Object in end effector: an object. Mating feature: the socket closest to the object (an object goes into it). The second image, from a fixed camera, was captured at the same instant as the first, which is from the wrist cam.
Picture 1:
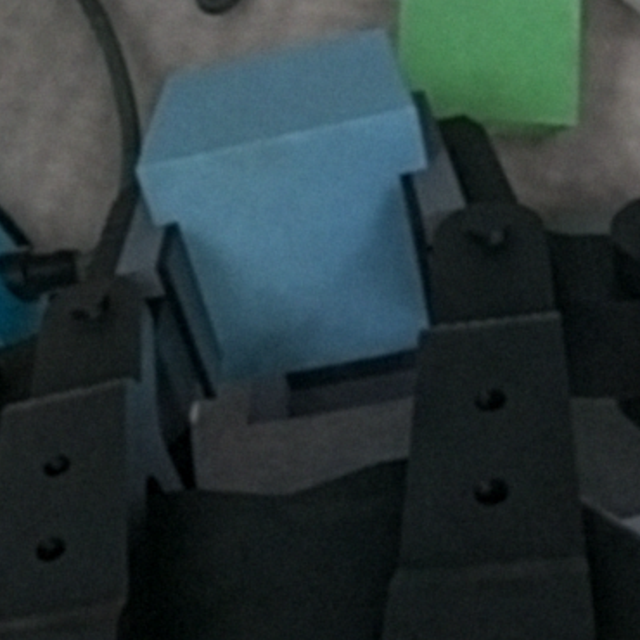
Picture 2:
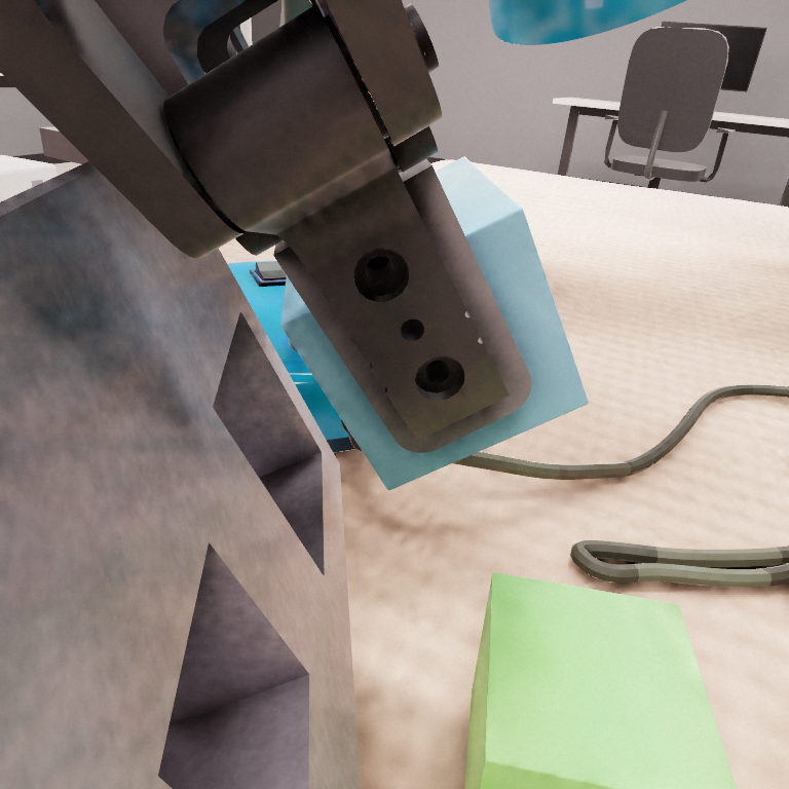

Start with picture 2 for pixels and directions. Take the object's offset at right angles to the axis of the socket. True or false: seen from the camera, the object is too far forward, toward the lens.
True
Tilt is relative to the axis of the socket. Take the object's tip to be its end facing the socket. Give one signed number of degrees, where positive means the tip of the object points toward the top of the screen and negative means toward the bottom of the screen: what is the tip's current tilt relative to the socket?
-3
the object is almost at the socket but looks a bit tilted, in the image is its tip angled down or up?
its tip is angled down.
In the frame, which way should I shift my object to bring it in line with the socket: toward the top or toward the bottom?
bottom
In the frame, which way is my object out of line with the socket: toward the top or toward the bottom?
top
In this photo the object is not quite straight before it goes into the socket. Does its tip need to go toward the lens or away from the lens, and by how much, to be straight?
Toward the lens, 3°
